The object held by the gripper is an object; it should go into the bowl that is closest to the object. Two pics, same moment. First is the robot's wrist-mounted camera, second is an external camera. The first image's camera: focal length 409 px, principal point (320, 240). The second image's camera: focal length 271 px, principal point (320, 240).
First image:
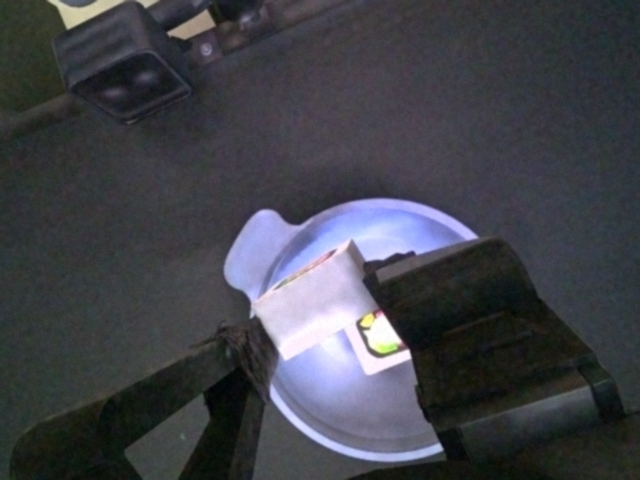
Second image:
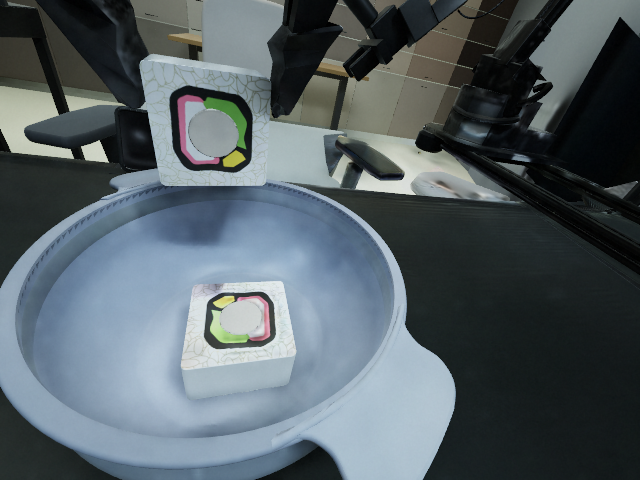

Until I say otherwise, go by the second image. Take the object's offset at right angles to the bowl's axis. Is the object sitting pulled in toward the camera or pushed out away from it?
Pushed out away from the camera, 33.2 mm.
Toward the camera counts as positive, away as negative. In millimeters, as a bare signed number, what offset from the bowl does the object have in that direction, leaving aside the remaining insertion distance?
-33.2
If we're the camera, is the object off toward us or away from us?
away from us
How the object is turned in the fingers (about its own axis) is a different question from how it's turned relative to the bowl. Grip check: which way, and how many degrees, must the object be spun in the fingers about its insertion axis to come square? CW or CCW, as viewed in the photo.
CW 8°
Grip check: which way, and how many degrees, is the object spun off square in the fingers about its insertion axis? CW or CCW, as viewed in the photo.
CCW 8°
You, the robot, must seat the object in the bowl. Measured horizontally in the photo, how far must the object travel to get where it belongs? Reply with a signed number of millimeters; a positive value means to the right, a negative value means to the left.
+8.6 mm
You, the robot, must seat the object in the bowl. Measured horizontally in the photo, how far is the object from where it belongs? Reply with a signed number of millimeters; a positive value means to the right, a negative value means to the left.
-8.6 mm
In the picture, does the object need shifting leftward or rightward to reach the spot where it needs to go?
It needs shifting rightward.
